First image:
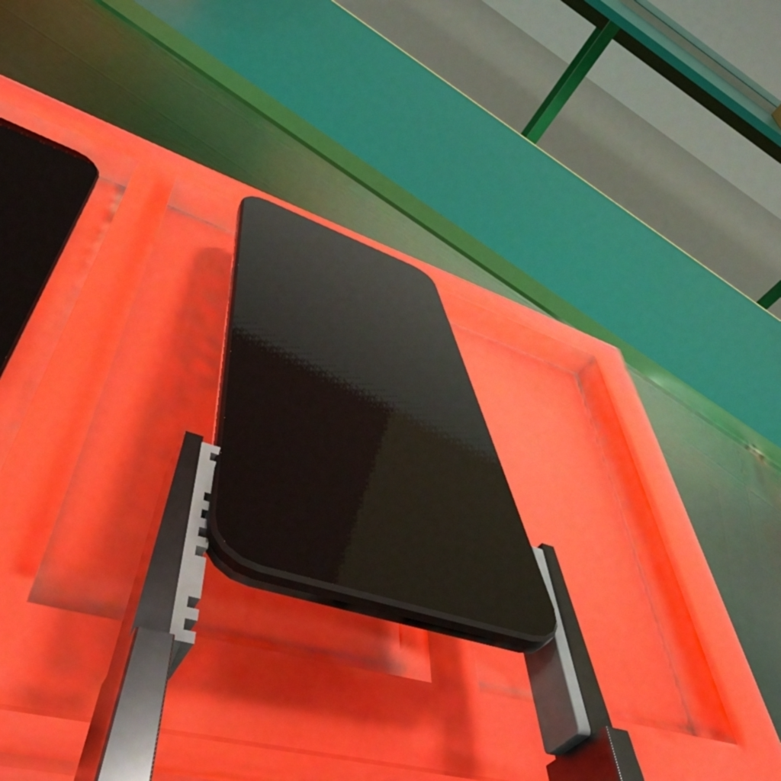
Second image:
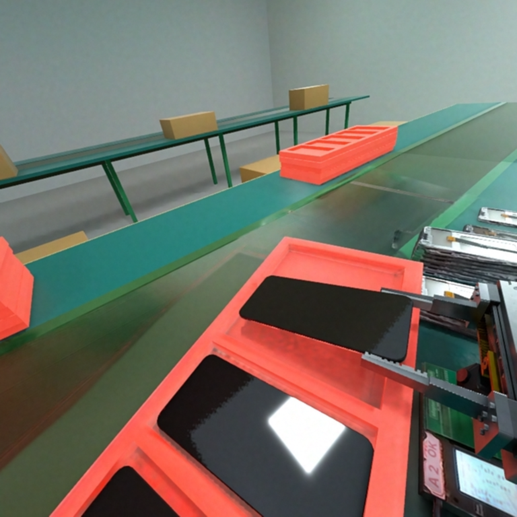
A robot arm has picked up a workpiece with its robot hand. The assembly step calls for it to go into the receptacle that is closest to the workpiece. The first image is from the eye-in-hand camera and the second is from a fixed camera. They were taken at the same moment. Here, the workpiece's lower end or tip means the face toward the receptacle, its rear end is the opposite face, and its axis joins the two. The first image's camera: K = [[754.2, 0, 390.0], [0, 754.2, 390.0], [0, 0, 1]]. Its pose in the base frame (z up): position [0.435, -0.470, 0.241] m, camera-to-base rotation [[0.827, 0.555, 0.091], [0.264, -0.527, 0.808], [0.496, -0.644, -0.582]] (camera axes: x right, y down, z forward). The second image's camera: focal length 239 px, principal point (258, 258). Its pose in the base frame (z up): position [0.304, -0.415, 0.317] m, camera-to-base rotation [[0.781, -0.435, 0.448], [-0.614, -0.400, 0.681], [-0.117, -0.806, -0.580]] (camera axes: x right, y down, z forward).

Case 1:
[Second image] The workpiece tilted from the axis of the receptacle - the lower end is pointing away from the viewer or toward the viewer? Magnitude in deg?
toward, 2.7°

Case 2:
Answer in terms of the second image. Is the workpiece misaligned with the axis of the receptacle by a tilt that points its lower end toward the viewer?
yes

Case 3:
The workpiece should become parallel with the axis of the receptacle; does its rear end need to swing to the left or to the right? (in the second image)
right

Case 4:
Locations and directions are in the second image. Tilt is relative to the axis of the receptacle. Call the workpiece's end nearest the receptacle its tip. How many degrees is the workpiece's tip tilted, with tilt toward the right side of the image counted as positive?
8.7°

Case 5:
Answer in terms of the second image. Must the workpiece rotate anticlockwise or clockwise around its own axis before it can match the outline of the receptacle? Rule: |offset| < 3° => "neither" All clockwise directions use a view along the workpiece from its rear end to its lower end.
neither

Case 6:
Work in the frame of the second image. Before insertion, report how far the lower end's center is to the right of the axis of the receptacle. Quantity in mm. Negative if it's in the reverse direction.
15.3

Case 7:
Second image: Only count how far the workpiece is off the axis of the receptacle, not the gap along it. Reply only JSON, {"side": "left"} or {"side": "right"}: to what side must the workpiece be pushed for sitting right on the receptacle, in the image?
{"side": "left"}

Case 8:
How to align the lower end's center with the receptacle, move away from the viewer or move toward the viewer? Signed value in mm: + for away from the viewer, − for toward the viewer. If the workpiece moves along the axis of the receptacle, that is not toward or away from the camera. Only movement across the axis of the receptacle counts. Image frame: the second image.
-10.4

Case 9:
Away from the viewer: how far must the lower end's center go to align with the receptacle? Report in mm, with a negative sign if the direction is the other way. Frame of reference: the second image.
-10.4
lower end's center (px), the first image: (353, 376)
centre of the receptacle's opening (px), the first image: (276, 379)
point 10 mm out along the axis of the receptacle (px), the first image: (290, 356)
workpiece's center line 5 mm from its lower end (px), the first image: (362, 363)
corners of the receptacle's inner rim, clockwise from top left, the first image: (175, 172), (396, 273), (428, 692), (24, 601)
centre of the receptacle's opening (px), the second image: (303, 329)
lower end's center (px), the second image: (317, 310)
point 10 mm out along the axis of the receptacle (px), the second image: (303, 323)
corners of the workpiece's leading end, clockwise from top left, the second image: (269, 278), (413, 301), (404, 368), (237, 318)
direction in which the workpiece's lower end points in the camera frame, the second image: [0.25, 0.83, 0.50]
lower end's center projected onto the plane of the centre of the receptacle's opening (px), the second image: (317, 322)
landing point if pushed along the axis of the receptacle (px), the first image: (321, 421)
